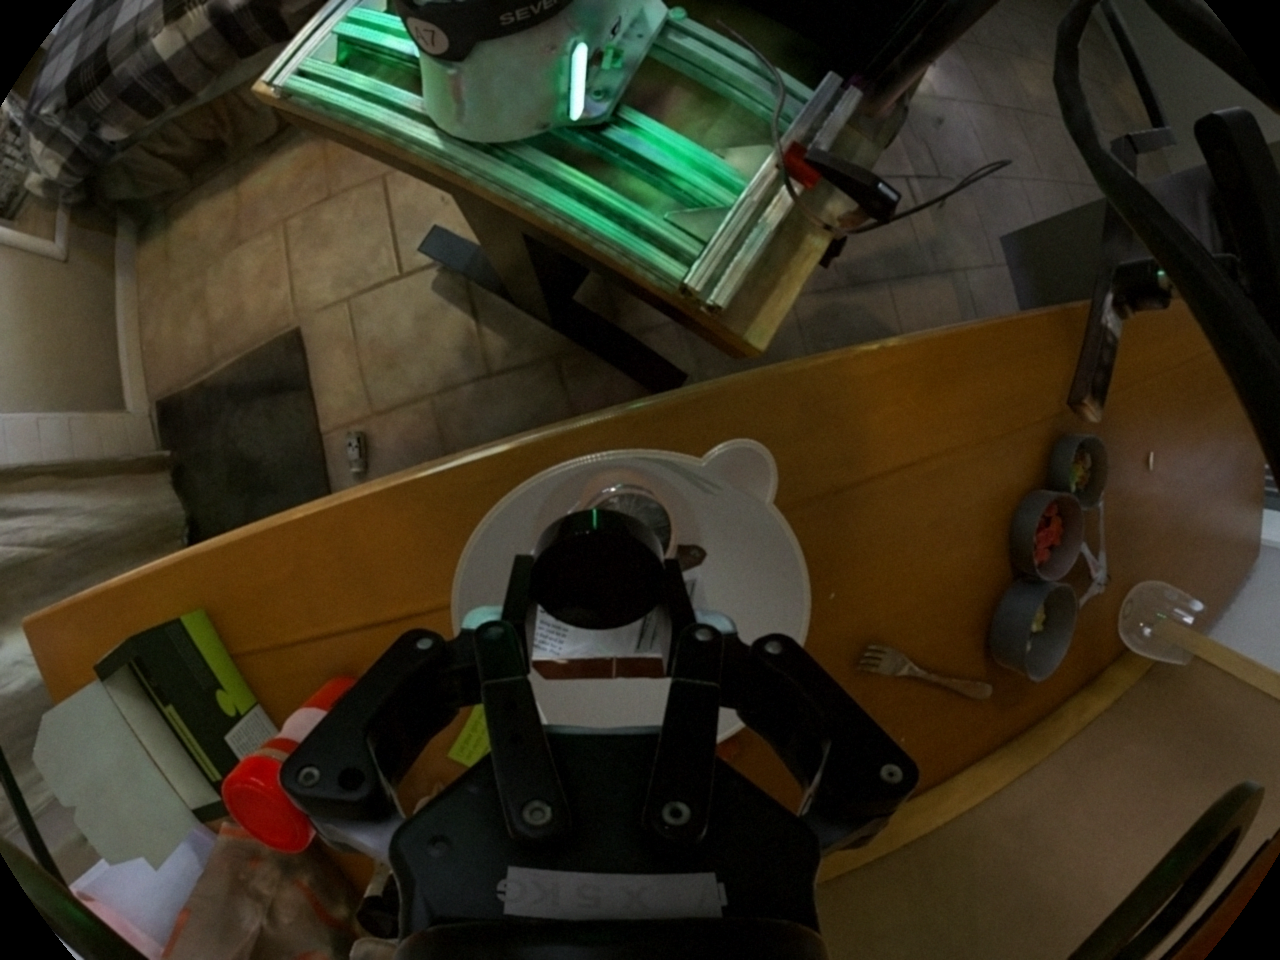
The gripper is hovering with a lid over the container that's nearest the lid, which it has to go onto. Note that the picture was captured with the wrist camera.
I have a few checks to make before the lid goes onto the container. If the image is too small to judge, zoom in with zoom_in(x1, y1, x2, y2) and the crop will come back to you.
zoom_in(470, 460, 730, 720)
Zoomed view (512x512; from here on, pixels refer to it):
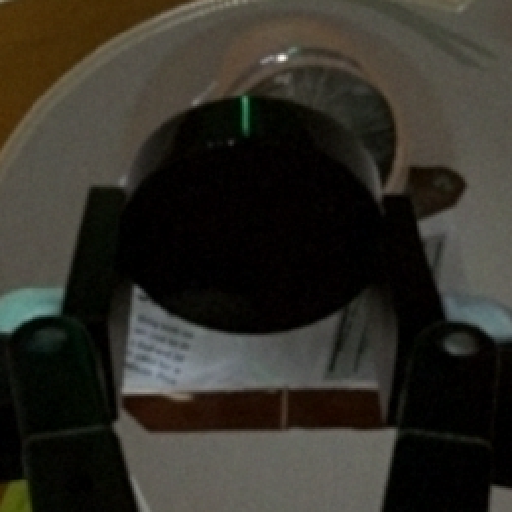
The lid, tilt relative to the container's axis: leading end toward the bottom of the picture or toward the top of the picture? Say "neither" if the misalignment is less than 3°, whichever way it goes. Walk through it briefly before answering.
Leading end at (252, 200)
10 mm back along its center line: (252, 239)
If it were straight, that would be at (253, 216)
The difference has a component of 24.5 px toward the bottom of the picture
At about 5.75 px/mm, that's 24.5 / 5.75 = 4.3 mm
Its tail end leans asin(4.3 / 10) = 25° that way, so its leading end points toward the top of the picture
=> Up
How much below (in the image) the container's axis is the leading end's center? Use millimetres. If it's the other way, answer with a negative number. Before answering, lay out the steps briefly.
Leading end at (252, 200), container at (308, 146)
Gap along the axis ≈ 44.8 mm
Pushed straight on, it lands at (248, 144)
Its miss has a component of 2.3 px toward the top of the picture
Scale that way ≈ 4.47 px/mm
Offset = 2.3 / 4.47 = 0.5 mm
=> -0.5
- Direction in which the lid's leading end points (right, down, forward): [-0.07, -0.53, 0.85]
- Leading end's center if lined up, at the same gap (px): (326, 201)
